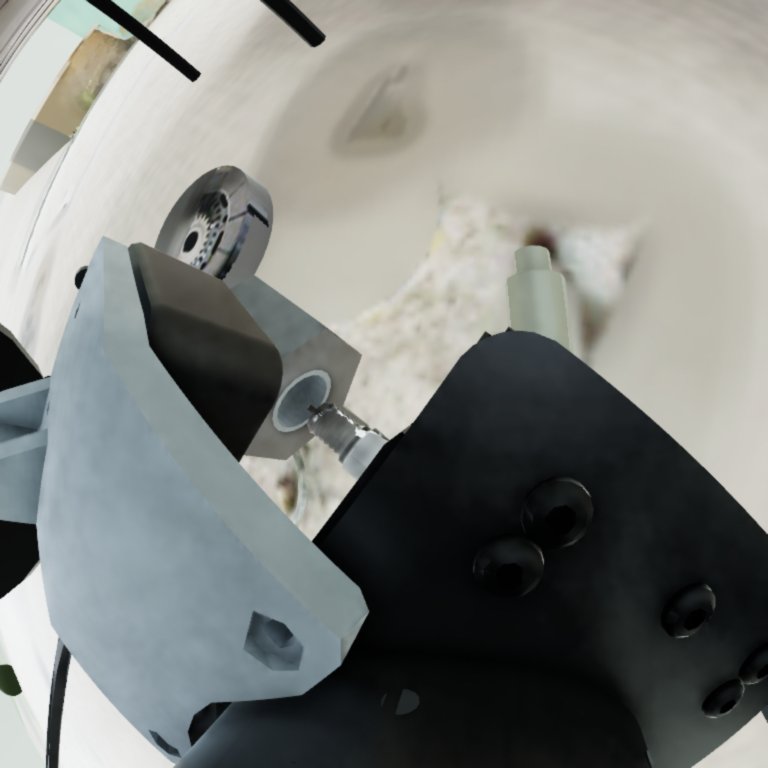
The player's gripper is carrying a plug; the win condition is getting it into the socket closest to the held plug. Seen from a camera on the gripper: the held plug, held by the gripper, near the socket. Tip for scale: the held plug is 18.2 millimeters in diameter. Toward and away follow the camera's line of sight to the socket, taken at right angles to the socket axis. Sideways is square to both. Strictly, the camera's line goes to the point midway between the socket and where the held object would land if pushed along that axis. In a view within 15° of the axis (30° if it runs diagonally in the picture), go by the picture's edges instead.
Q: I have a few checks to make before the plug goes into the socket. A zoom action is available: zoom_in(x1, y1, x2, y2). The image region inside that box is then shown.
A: zoom_in(240, 360, 390, 510)
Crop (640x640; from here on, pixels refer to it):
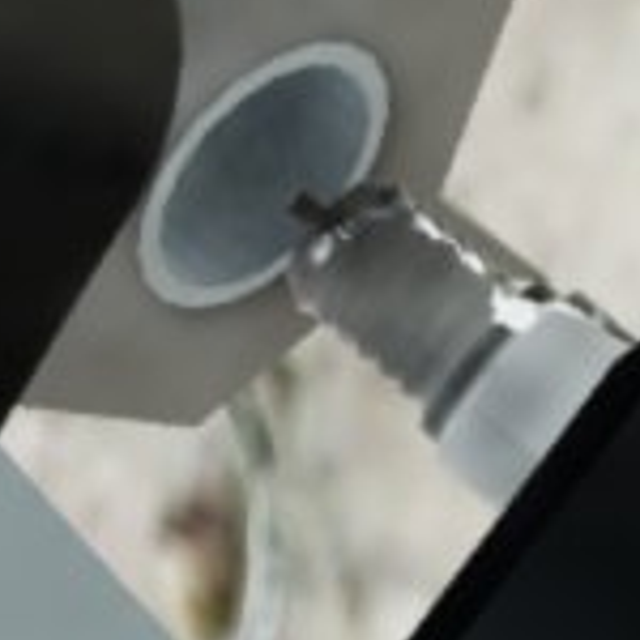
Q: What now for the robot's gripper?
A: Swing the plug's back end 14° nearer to the camera, pivoting on its leading end. Move the plug 4 mm nearer to the camera. Then guide it straight in.
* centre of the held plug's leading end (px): (291, 197)
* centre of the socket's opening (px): (268, 179)
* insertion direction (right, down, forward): [-0.73, -0.55, 0.41]
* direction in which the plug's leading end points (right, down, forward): [-0.78, -0.60, 0.18]
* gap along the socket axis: 0 mm
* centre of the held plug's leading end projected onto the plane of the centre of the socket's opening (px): (290, 196)
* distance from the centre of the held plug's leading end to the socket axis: 4 mm
